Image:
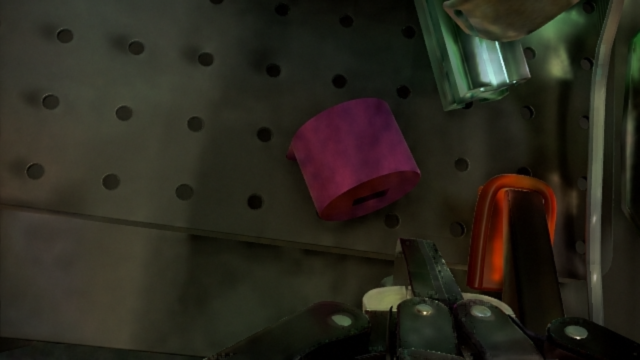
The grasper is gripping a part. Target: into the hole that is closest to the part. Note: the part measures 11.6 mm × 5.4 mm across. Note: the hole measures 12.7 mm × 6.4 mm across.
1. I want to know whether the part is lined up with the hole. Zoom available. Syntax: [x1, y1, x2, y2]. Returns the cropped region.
[290, 140, 450, 300]
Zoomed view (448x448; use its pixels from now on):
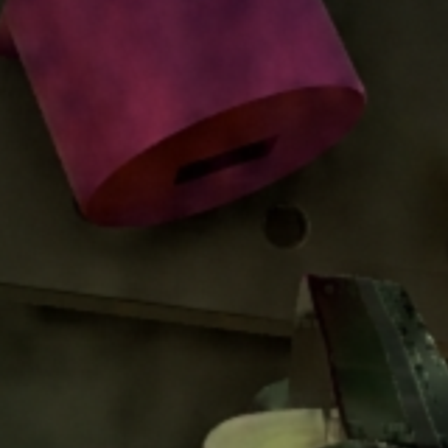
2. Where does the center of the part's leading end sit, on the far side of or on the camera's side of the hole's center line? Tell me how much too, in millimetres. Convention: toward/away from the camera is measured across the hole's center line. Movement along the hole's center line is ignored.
2 mm to the camera's side
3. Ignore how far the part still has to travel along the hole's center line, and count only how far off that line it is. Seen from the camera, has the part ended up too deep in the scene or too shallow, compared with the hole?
Too shallow
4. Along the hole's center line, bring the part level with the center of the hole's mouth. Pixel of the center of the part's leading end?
(185, 171)
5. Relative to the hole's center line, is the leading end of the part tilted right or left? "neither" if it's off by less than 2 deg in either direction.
left
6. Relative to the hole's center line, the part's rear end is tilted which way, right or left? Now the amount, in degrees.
9 deg right
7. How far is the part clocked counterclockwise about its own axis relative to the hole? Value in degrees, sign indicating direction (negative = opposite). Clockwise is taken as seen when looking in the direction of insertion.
-7
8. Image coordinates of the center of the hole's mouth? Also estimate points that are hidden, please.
(226, 160)
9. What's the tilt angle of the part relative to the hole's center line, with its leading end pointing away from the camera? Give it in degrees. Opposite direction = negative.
14
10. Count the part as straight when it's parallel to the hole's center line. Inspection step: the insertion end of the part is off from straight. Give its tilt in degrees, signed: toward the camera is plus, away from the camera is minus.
-14°
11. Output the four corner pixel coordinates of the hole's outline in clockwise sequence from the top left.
(179, 166), (280, 133), (270, 154), (172, 186)
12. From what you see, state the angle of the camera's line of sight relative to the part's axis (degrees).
67
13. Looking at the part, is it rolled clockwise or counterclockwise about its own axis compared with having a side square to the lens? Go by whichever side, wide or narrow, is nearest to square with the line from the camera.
clockwise
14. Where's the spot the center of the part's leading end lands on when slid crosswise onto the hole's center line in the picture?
(320, 377)
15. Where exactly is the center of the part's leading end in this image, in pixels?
(278, 391)
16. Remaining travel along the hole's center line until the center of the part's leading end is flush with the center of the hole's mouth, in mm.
27 mm
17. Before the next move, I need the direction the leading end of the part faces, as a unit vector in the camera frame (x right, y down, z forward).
[-0.44, -0.70, 0.57]
